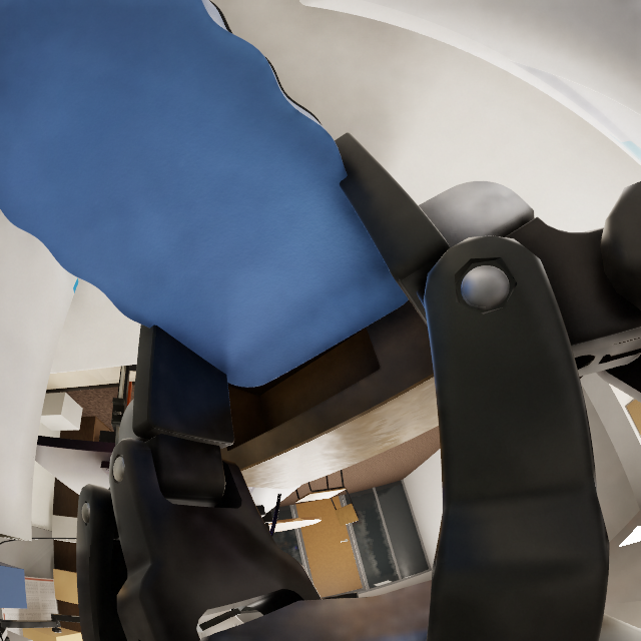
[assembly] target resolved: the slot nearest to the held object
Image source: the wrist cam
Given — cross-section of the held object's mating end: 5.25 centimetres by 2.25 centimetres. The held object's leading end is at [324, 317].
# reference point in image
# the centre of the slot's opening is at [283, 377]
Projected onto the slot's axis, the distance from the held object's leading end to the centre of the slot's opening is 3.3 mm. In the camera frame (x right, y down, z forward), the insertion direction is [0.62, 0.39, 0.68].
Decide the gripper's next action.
Swing the held object's back end 9.2 deg toward the bottom of the picture and 4.4 deg nearer to the camera, pivoting on its leading end. Move the held object 19 mm toward the bottom of the picture and 7 mm further from the camera. Then guide it straight in.
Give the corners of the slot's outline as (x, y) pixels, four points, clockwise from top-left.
[221, 381], [350, 287], [382, 367], [226, 452]
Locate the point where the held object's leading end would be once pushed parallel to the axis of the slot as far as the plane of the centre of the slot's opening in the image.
[332, 322]
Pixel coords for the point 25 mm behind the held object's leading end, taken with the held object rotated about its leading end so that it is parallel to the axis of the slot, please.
[249, 267]
